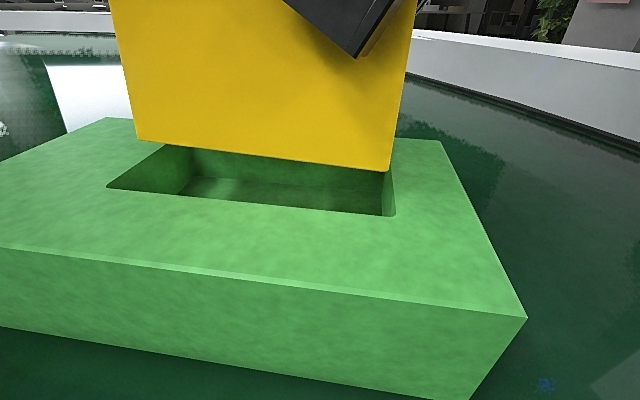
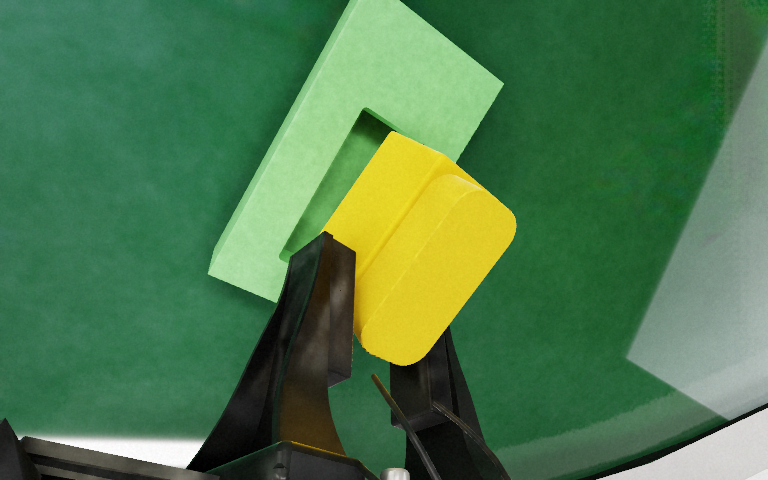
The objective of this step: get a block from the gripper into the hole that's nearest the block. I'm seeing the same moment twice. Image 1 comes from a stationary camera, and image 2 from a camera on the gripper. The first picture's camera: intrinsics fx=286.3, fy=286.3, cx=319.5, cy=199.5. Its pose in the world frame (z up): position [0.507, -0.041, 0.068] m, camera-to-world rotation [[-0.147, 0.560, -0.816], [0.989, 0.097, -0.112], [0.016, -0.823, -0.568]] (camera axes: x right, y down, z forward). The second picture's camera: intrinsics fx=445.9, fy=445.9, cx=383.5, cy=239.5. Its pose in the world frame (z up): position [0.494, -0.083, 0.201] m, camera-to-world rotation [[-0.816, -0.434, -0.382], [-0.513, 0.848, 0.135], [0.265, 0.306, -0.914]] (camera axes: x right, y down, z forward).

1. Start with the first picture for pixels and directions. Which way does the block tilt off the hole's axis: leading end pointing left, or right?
left
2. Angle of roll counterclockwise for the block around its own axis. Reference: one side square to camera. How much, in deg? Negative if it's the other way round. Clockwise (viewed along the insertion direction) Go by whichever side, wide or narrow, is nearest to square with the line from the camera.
-21
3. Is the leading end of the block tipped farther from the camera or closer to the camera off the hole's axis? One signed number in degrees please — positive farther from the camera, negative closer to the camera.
-9
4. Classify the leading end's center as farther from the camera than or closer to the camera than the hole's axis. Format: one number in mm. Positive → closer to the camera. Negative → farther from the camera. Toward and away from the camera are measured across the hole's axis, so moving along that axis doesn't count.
-5.7
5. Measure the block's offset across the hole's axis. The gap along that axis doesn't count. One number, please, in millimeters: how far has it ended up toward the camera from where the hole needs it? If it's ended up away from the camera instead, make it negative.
-5.7 mm
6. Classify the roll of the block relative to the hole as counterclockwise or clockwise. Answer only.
clockwise
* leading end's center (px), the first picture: (275, 140)
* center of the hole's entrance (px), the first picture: (265, 164)
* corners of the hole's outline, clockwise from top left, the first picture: (102, 187), (184, 131), (388, 147), (396, 217)
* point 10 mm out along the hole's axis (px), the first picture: (261, 129)
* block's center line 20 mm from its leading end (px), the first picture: (274, 62)
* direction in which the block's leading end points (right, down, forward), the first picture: [-0.06, 0.90, 0.43]
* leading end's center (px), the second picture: (373, 218)
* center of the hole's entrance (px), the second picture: (358, 205)
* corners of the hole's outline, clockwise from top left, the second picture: (364, 105), (438, 154), (353, 293), (277, 258)
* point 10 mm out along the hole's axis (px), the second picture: (364, 211)
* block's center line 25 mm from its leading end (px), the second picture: (399, 243)
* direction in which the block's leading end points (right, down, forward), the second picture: [-0.39, -0.39, 0.83]
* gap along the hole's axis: 4.4 mm
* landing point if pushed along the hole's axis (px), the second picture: (370, 215)
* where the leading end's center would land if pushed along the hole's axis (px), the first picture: (276, 154)
